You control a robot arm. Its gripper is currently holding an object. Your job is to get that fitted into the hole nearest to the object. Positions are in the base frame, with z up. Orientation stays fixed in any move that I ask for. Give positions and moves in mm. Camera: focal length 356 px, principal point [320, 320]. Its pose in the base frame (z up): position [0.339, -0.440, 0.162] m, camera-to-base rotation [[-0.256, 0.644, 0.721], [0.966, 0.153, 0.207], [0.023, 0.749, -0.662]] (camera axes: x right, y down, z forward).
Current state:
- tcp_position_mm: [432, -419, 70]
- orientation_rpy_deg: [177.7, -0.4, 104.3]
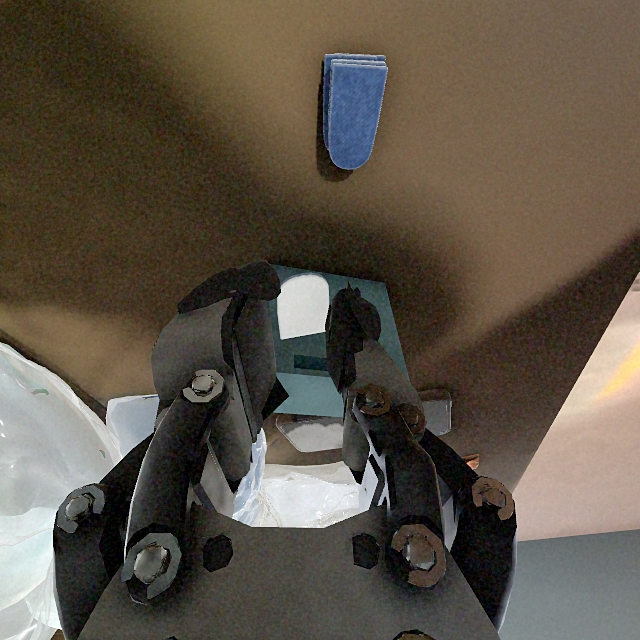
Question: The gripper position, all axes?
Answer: [432, -419, 70]

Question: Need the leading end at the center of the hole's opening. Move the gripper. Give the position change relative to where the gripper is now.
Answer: [24, 13, -4]
